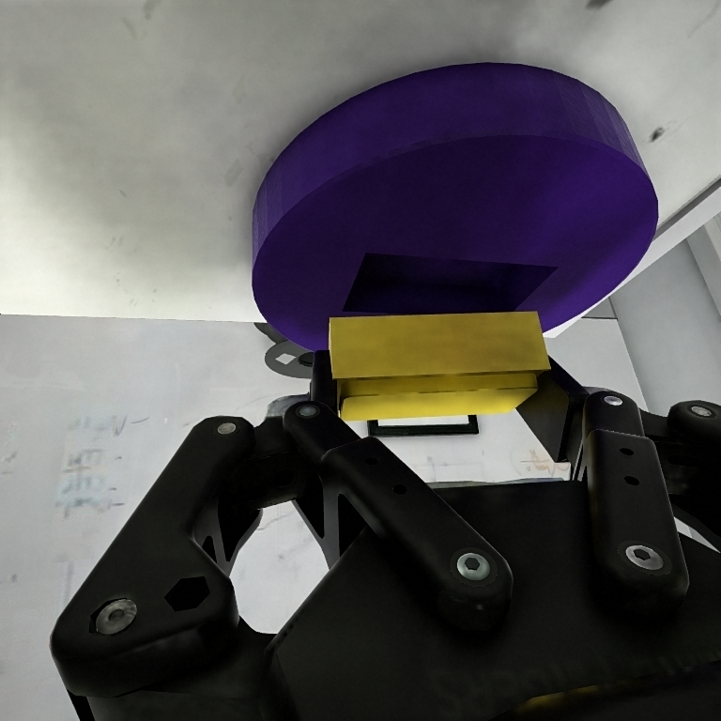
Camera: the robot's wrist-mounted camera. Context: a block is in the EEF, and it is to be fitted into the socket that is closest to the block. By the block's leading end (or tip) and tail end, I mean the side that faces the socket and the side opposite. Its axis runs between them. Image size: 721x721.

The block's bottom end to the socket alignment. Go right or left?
Right
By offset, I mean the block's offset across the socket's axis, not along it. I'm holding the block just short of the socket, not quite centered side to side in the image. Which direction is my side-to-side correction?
Rightward.
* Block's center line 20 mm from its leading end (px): (433, 394)
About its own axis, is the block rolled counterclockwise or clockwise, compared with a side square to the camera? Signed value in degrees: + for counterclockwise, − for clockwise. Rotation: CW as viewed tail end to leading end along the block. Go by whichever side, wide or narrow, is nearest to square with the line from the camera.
-15
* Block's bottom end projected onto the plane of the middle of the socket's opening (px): (417, 291)
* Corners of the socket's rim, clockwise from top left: (365, 252), (558, 266), (506, 318), (342, 311)
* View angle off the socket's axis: 60°
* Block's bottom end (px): (425, 336)
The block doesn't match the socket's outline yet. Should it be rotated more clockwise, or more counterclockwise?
It should be rotated more clockwise.
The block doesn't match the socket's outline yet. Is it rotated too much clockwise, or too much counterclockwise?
It's rotated too much counterclockwise.
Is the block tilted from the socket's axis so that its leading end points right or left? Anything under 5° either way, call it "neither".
neither
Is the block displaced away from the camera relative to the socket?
No
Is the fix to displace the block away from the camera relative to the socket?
Yes
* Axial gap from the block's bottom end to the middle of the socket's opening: 1.77 cm
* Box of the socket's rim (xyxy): [342, 252, 558, 318]
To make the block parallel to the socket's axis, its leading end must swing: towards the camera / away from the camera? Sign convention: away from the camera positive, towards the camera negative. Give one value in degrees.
1
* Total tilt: 2°
